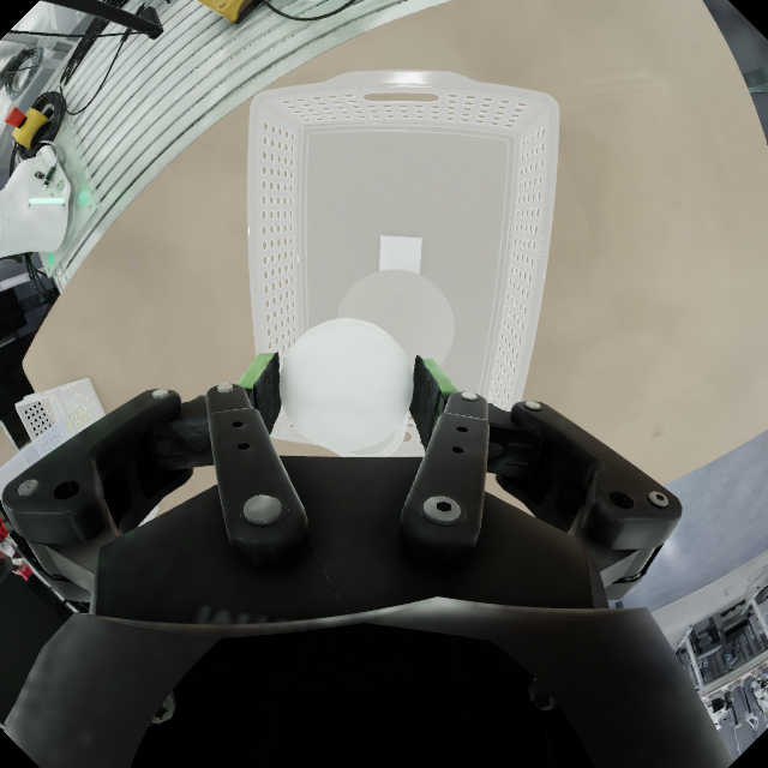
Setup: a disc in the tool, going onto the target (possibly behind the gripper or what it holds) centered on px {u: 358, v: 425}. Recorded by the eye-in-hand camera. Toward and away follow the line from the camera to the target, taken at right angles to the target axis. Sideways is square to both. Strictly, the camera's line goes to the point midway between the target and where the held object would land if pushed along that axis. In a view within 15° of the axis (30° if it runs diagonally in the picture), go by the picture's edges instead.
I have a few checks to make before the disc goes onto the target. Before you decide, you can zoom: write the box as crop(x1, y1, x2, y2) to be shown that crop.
crop(160, 200, 510, 550)
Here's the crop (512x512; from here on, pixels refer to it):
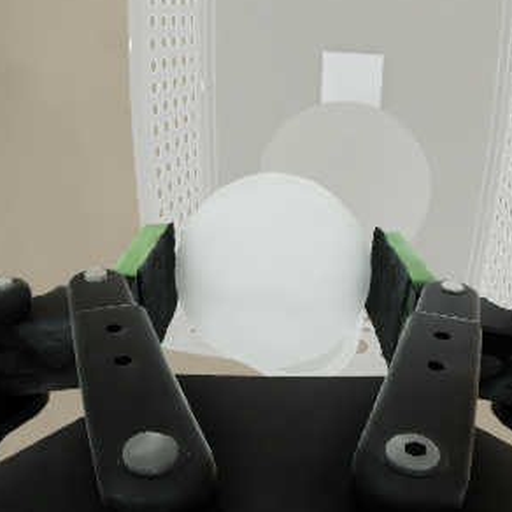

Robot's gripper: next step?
Swing the disc's tail end 9 deg left and 16 deg away from the camera, pivoting on its leading end. Shift the disc 12.8 mm right and 24.8 mm away from the camera. Then slide it straight on.

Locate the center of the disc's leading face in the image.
(272, 265)

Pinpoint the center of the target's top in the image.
(290, 329)

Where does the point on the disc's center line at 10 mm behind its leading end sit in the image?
(272, 274)

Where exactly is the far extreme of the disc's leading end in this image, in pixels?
(242, 346)

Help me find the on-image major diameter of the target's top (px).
138 px

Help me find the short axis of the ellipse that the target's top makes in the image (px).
114 px

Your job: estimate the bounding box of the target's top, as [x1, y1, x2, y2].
[224, 266, 360, 384]

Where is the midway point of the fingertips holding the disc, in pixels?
(273, 259)

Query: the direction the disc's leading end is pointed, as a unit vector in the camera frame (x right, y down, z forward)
[-0.11, -0.26, 0.96]

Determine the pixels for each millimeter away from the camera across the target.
2.5

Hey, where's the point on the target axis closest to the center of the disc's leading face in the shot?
(284, 346)

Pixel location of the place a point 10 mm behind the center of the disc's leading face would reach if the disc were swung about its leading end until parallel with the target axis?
(264, 281)

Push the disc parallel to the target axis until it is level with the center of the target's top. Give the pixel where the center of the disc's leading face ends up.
(280, 251)
